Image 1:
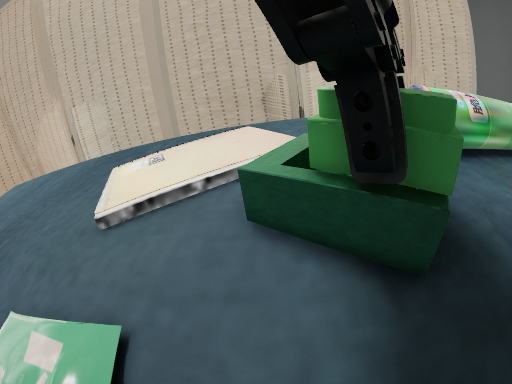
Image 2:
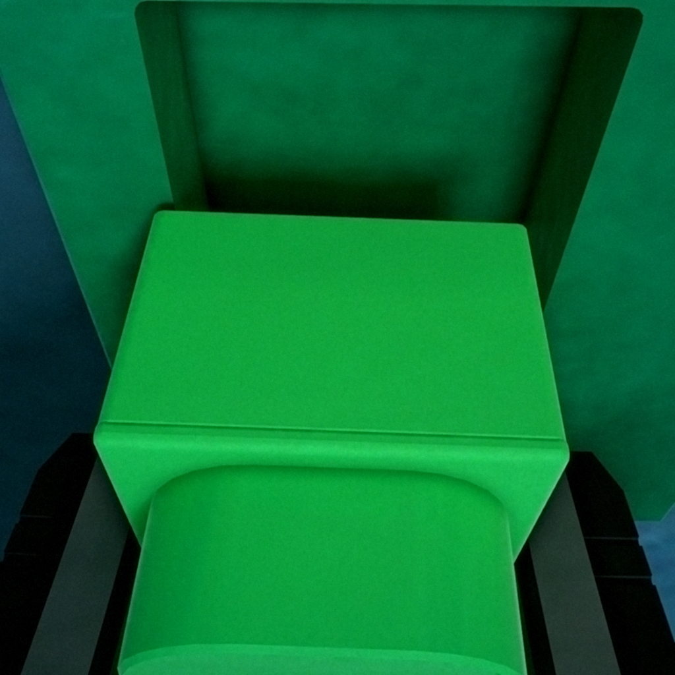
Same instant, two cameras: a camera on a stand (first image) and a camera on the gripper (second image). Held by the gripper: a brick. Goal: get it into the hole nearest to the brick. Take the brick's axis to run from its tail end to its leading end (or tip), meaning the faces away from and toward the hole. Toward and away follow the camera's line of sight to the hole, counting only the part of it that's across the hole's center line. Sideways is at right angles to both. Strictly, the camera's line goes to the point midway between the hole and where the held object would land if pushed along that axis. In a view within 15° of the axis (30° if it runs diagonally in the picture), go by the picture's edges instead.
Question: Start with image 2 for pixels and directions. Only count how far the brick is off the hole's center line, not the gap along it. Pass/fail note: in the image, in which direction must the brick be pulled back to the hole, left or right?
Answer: Right
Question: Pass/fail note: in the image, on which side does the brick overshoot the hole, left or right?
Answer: Left
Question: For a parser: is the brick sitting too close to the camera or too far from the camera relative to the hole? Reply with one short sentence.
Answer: It is too far from the camera.
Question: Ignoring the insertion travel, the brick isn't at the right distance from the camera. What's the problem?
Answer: It's too far from the camera.
